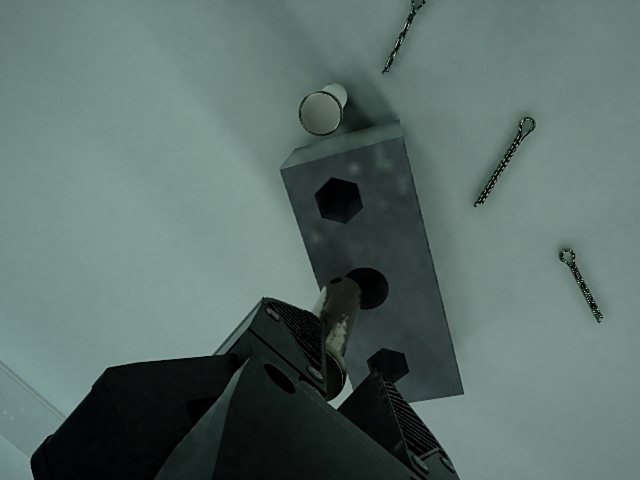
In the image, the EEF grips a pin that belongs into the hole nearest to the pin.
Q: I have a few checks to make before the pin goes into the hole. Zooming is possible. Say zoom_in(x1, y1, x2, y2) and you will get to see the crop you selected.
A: zoom_in(290, 200, 450, 360)
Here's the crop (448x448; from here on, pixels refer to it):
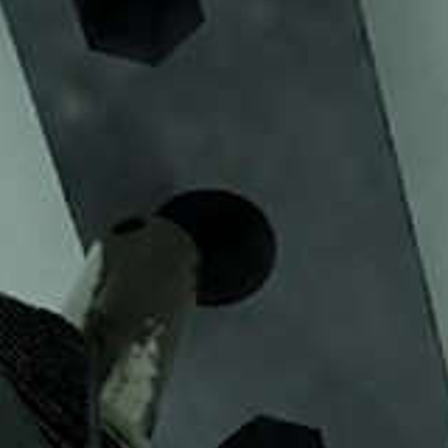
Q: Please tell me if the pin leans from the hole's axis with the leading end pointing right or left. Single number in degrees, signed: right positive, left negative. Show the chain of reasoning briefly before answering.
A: Leading end at (147, 265)
30 mm back along its center line: (109, 354)
If it were straight, that would be at (132, 361)
The difference has a component of 23.6 px left
At about 6.66 px/mm, that's 23.6 / 6.66 = 3.5 mm
Its tail end leans asin(3.5 / 30) = 7° that way, so its leading end points right
So: 7
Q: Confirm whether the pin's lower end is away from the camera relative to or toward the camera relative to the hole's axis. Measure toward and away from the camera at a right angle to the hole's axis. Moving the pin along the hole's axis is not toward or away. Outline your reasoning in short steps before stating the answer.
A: Leading end at (147, 265), hole at (209, 249)
Gap along the axis ≈ 14.4 mm
Pushed straight in, it lands at (153, 226)
Its miss has a component of 15.4 px toward the camera
Scale that way ≈ 4.94 px/mm
Offset = 15.4 / 4.94 = 3.1 mm
So: toward
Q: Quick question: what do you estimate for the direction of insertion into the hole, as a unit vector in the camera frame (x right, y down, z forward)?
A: [0.12, -0.38, 0.92]
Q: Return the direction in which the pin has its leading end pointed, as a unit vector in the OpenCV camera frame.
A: [0.23, -0.34, 0.91]
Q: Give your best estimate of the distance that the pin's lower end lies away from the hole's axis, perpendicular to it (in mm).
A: 11.0 mm
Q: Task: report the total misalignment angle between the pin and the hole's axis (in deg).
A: 7°
